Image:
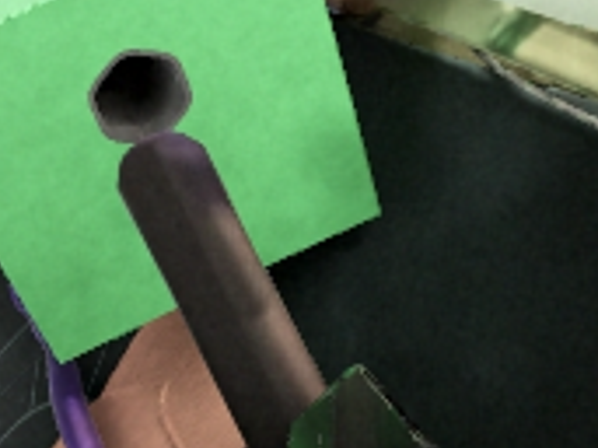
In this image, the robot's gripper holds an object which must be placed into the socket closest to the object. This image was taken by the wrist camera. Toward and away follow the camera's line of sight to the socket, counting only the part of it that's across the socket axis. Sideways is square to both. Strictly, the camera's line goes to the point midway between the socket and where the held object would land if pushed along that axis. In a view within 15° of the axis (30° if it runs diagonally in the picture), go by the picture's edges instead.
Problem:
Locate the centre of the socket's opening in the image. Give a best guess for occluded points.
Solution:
(140, 97)

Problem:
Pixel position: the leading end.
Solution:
(154, 156)

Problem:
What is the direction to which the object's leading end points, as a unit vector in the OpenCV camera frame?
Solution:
[-0.42, -0.82, 0.40]

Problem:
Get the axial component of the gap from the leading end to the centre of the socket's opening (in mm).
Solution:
30.5

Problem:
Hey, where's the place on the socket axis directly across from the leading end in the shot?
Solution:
(173, 147)

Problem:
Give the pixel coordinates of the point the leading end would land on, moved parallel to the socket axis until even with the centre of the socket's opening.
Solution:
(125, 105)

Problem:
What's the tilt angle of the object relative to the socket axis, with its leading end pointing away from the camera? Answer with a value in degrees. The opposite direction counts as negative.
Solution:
-23

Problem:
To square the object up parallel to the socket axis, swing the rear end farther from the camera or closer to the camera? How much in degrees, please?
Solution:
23 degrees closer
